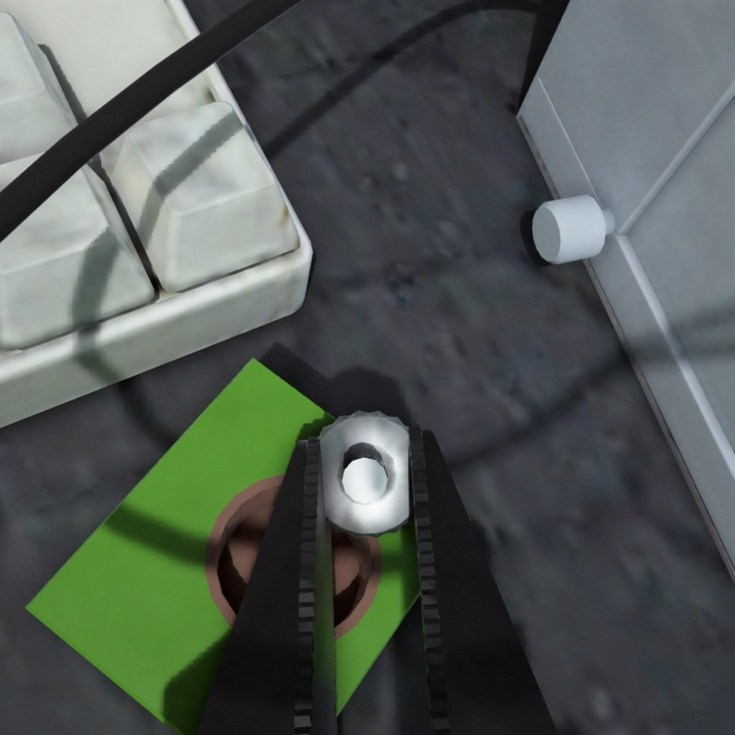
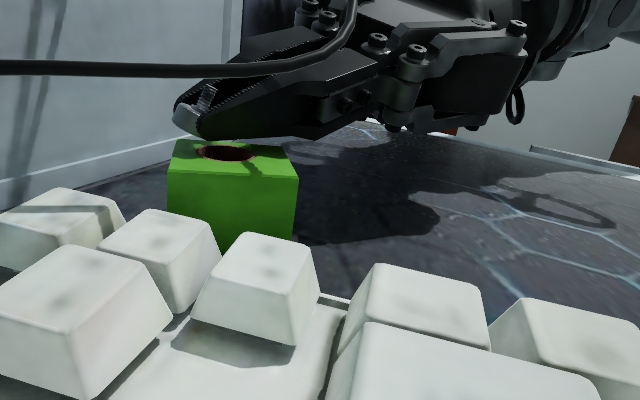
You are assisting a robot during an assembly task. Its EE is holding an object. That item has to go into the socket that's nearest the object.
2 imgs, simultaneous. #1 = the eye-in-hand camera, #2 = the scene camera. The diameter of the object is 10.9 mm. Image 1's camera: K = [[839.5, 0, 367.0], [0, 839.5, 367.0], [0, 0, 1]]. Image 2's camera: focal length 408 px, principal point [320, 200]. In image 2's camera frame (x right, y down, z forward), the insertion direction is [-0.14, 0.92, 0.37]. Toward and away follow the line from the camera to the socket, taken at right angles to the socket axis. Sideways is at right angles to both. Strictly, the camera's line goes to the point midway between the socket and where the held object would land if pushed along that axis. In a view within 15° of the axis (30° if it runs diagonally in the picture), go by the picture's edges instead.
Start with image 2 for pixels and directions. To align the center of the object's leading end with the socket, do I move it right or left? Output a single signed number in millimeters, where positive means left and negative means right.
-9.4
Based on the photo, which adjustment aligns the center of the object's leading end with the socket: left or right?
right
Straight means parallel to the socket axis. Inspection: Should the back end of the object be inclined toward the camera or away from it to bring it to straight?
The back end should be inclined 4.2° toward the camera.
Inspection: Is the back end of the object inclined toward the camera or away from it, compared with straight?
The back end is inclined 4.2° away from the camera.
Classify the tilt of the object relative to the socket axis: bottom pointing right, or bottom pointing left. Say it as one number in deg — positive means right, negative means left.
-22.5
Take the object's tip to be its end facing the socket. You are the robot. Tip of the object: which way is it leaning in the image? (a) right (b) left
b
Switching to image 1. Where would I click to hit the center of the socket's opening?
[294, 559]
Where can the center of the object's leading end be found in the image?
[369, 471]
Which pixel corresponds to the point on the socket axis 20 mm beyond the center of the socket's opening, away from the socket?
[316, 503]
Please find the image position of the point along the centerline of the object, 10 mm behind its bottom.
[365, 478]
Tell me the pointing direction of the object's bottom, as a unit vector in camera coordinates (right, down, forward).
[0.03, 0.07, 1.00]
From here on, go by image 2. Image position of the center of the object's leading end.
[190, 130]
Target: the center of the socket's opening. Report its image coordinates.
[225, 152]
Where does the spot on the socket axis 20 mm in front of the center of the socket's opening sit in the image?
[230, 78]
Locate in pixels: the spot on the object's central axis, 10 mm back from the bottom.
[207, 96]
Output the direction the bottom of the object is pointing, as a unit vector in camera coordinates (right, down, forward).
[-0.48, 0.86, 0.18]
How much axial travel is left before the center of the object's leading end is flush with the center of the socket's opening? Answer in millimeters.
5.3 mm
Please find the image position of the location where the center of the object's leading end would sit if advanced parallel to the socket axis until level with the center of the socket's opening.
[190, 149]
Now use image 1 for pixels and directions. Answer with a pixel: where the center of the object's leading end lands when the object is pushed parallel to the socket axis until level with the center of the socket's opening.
[360, 487]
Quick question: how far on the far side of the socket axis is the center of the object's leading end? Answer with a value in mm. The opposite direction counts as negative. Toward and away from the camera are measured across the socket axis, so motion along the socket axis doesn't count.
9.0
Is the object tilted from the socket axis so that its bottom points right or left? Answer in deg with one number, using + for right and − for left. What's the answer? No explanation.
1.0
